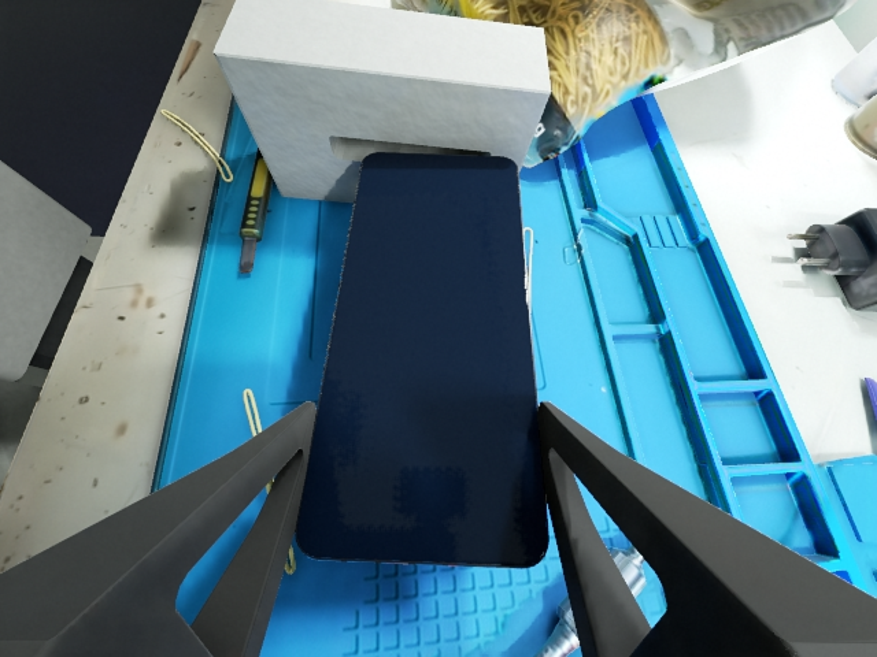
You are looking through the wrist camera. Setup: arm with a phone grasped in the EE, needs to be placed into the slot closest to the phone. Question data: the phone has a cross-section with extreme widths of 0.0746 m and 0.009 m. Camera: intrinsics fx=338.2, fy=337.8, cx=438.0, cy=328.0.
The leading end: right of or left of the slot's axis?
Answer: right

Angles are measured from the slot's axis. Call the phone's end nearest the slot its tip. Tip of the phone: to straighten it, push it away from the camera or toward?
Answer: Toward

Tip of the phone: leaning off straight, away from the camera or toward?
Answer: Away

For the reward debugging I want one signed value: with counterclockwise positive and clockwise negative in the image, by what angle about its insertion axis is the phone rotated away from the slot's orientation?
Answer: 4°

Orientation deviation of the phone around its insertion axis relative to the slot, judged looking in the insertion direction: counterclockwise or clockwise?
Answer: counterclockwise

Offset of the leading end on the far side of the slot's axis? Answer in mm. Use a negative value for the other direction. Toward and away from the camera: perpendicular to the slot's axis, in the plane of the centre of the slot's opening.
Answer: -3.4

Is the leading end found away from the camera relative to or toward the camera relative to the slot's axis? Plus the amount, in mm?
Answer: toward, 3.4 mm

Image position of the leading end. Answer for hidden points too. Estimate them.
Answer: [440, 160]

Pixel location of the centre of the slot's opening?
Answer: [411, 155]

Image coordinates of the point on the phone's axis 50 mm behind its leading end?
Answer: [436, 242]

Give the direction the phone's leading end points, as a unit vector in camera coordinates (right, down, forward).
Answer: [0.04, -0.91, 0.41]

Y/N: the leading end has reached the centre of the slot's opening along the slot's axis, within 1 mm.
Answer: no

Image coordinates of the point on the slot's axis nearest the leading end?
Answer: [410, 162]

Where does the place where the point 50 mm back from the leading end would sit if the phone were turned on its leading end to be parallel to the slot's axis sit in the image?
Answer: [436, 246]

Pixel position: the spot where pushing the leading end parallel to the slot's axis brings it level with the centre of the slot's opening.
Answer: [440, 153]
